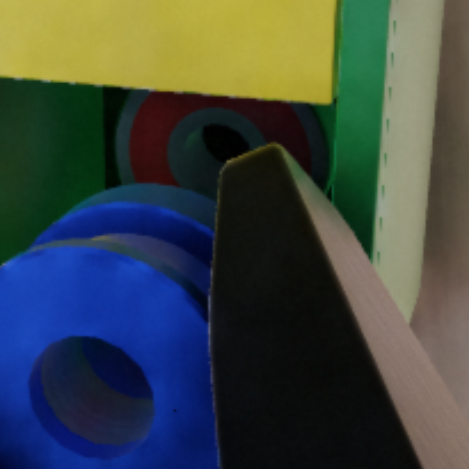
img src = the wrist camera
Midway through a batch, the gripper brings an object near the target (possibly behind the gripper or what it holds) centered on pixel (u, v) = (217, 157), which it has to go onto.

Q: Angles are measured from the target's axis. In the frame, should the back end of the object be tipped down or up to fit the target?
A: down

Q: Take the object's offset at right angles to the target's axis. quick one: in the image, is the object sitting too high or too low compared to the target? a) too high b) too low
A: b

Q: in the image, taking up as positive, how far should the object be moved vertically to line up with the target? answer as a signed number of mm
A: +3.4 mm

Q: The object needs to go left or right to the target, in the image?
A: Left
